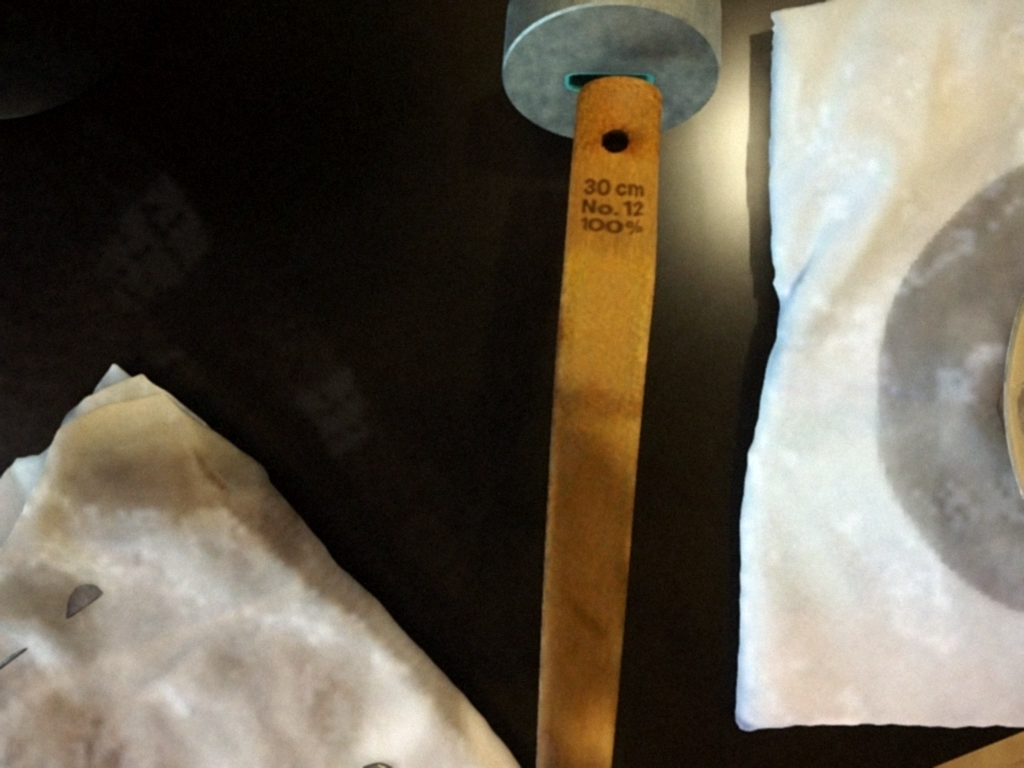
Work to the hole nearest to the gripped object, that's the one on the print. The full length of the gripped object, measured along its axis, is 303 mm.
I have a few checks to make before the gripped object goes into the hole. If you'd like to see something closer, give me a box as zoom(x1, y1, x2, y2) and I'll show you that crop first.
zoom(410, 0, 920, 510)
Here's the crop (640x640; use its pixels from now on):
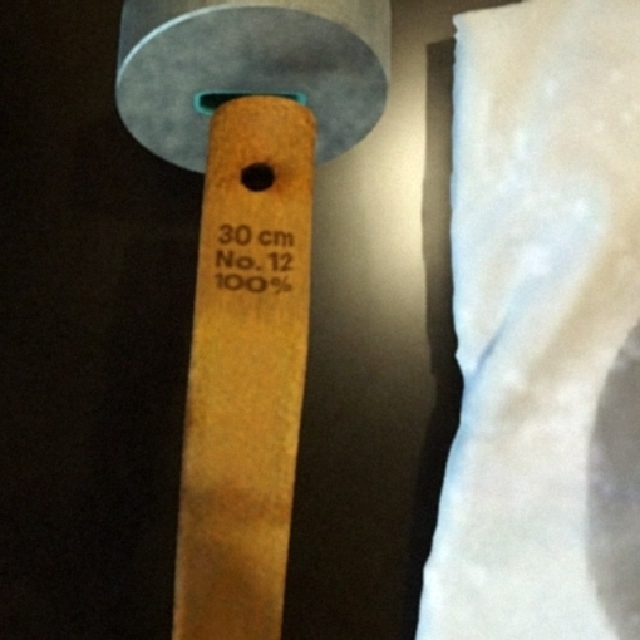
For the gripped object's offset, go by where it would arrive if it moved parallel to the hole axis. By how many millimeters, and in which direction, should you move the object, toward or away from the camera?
11.5 mm away from the camera
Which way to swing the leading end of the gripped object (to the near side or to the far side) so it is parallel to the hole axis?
Near side
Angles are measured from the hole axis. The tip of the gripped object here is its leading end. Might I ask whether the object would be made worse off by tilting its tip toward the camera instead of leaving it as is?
No
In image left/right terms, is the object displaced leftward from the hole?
No
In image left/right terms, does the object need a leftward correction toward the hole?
Yes
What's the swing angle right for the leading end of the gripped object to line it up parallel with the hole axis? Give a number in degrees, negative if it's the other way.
-1
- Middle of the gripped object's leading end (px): x=263, y=106
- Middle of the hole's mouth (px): x=249, y=104
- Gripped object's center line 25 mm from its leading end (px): x=257, y=206
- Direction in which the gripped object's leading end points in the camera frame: [0.10, -0.95, 0.30]
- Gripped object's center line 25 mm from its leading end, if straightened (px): x=258, y=213
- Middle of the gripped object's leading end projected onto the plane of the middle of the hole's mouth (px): x=264, y=70
